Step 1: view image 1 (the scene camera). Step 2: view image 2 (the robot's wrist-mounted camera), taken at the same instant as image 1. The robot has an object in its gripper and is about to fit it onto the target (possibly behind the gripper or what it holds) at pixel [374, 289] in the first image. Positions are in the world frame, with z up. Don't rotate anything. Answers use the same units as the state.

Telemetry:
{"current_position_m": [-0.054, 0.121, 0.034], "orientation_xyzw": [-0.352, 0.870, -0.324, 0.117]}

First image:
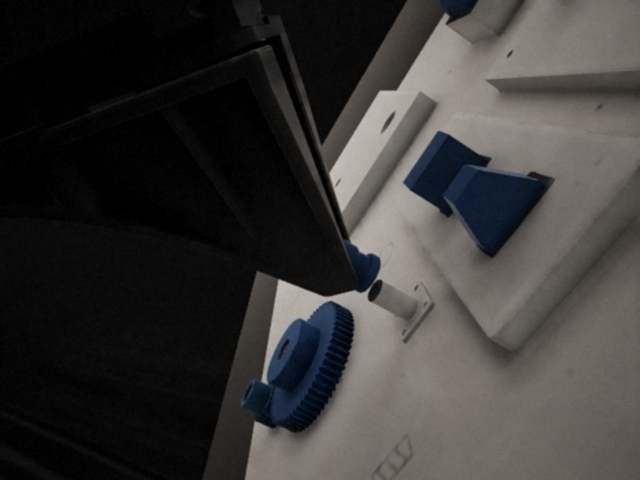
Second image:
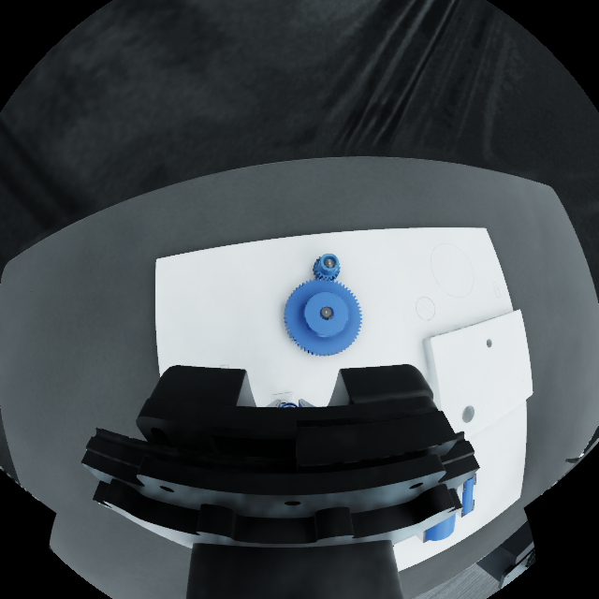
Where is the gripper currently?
[-0.054, 0.121, 0.034]
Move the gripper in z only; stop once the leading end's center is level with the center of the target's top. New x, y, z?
[-0.054, 0.121, 0.031]
